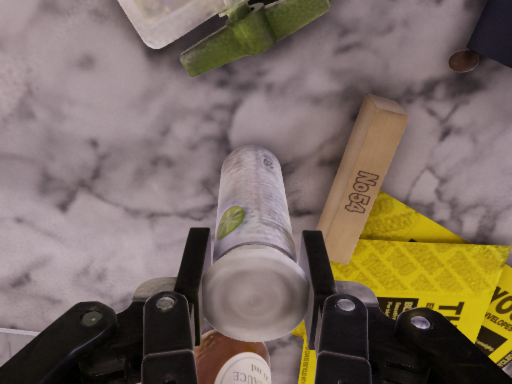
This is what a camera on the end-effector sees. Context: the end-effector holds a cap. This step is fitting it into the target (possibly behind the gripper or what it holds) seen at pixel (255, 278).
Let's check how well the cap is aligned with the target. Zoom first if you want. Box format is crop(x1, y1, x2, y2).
crop(140, 170, 320, 350)
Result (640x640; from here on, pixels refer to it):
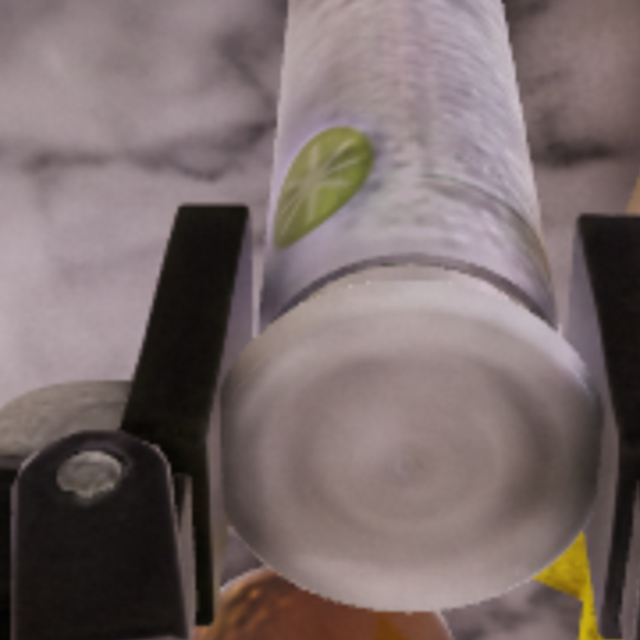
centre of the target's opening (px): [410, 384]

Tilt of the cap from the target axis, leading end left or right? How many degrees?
right, 1.1°

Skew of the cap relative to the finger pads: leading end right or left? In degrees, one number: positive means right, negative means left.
-0.1
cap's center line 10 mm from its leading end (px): [408, 459]
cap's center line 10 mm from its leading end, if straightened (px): [410, 461]

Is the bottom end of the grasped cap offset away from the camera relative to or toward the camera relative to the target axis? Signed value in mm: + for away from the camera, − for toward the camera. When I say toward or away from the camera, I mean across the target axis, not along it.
-1.5

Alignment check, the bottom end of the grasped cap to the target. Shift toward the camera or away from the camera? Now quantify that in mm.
away, 1.5 mm
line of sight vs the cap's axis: 37.1°
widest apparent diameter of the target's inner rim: 294 px
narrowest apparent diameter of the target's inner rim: 231 px
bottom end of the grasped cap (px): [408, 389]
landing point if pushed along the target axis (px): [407, 371]
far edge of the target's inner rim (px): [413, 497]
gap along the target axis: 2.7 mm
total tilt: 1.9°
